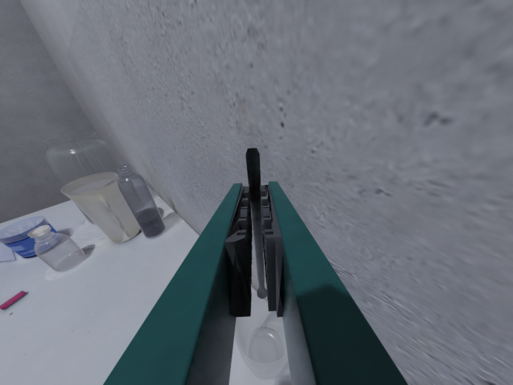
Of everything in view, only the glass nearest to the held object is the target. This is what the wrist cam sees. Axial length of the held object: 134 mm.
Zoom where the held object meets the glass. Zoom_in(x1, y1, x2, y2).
zoom_in(190, 235, 340, 385)
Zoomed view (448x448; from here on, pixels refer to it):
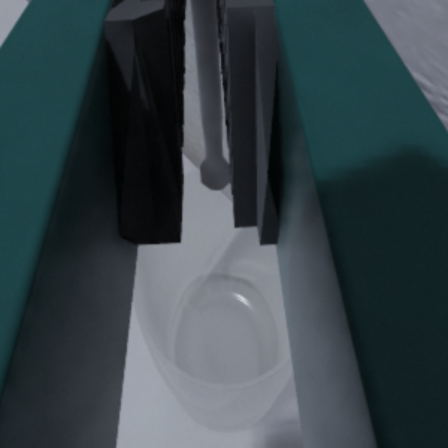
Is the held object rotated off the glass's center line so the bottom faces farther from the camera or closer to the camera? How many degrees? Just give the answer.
1.8° farther
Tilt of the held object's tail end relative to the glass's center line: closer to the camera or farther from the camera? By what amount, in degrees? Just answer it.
1.8° closer
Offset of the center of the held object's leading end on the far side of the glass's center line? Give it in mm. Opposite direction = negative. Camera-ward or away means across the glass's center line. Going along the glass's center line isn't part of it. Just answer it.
-6
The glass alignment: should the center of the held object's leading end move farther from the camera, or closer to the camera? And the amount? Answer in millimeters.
6 mm farther
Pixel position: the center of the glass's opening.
(222, 259)
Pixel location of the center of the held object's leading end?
(216, 188)
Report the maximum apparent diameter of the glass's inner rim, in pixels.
217
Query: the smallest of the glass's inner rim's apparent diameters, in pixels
178
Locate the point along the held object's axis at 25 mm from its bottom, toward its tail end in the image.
(213, 144)
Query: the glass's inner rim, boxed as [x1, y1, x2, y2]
[133, 167, 313, 383]
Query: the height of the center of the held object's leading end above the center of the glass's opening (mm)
64
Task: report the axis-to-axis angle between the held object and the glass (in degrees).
1.8
